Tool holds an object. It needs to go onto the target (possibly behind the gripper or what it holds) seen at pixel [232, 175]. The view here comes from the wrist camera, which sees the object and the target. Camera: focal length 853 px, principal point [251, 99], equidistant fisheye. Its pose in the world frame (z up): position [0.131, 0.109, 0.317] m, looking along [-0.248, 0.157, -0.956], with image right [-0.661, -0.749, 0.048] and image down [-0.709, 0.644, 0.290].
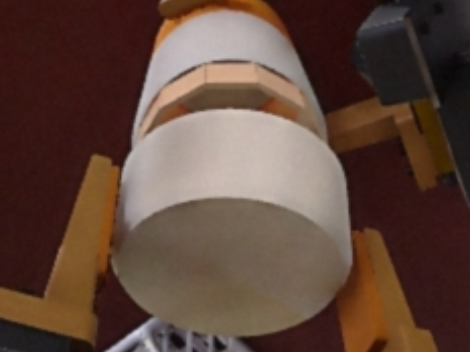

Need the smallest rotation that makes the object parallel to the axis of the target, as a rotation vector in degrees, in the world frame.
[18, 15, 0]
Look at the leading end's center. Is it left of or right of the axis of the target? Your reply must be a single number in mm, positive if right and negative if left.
0.0
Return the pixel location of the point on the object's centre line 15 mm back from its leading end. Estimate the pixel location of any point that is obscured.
[231, 244]
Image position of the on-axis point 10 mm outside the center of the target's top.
[233, 191]
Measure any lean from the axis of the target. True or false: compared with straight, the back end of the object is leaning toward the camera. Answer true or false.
false
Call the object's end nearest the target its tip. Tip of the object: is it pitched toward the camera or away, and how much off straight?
Toward, 23°
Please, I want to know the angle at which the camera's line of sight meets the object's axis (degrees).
47
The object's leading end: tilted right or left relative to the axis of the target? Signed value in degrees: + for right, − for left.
5
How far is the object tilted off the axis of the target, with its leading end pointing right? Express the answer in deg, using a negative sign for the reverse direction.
5
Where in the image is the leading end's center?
[233, 193]
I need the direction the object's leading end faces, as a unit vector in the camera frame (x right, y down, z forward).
[0.02, -0.65, 0.76]
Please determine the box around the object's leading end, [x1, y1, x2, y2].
[121, 108, 346, 263]
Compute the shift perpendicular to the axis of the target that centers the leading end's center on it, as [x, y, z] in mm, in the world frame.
[0.0, 0.0, 0.0]
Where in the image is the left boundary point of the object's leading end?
[122, 194]
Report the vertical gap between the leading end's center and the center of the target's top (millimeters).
11.0
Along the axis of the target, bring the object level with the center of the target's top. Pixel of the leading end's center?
[232, 175]
